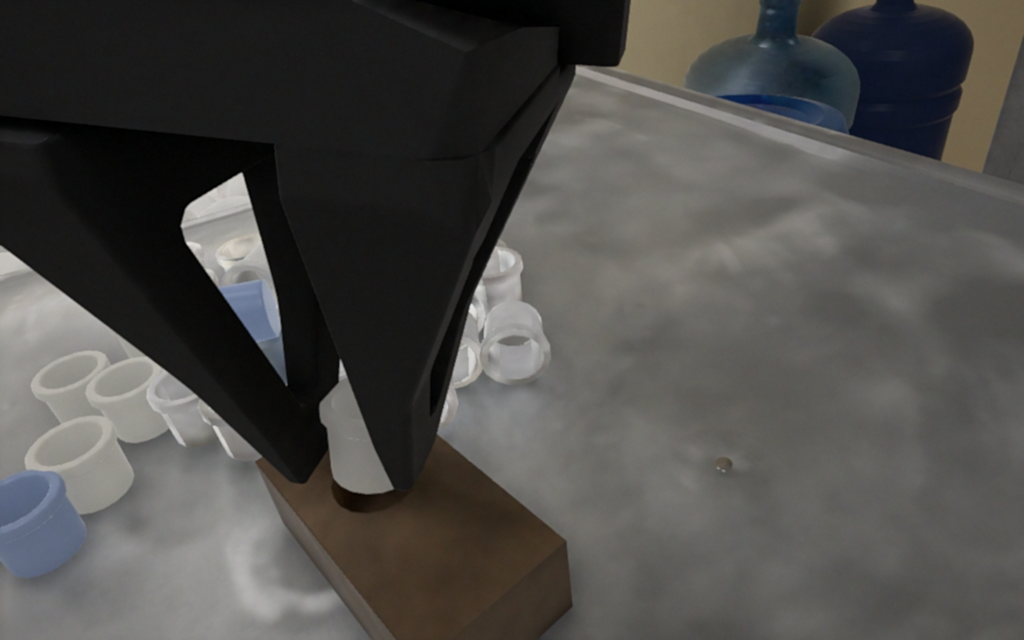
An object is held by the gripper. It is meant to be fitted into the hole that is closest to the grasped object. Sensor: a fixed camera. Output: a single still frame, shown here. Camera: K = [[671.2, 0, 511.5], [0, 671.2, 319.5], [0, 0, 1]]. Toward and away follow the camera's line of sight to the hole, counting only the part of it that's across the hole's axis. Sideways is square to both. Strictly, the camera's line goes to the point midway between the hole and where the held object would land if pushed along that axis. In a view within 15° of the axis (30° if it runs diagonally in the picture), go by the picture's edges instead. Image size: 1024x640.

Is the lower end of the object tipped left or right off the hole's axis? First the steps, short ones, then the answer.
Lower end at (374, 468)
10 mm back along its center line: (372, 427)
If it were straight, that would be at (362, 432)
The difference has a component of 11.2 px right
At about 5.24 px/mm, that's 11.2 / 5.24 = 2.1 mm
Its rear end leans asin(2.1 / 10) = 12° that way, so its lower end points left
=> left

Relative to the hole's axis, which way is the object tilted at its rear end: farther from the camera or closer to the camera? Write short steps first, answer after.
Lower end at (374, 468)
10 mm back along its center line: (372, 427)
If it were straight, that would be at (362, 432)
The difference has a component of 3.1 px farther from the camera
At about 3.32 px/mm, that's 3.1 / 3.32 = 0.9 mm
Its rear end leans asin(0.9 / 10) = 5° that way, so its lower end points closer to the camera
=> farther

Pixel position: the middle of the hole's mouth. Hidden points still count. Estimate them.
(375, 477)

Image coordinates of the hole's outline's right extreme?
(417, 462)

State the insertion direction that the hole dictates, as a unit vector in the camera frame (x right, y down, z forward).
[0.11, 0.82, 0.56]

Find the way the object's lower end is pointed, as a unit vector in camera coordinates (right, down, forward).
[-0.06, 0.91, 0.42]

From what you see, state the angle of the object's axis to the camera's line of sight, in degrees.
53°

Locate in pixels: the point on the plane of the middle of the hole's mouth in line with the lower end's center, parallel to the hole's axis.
(377, 477)
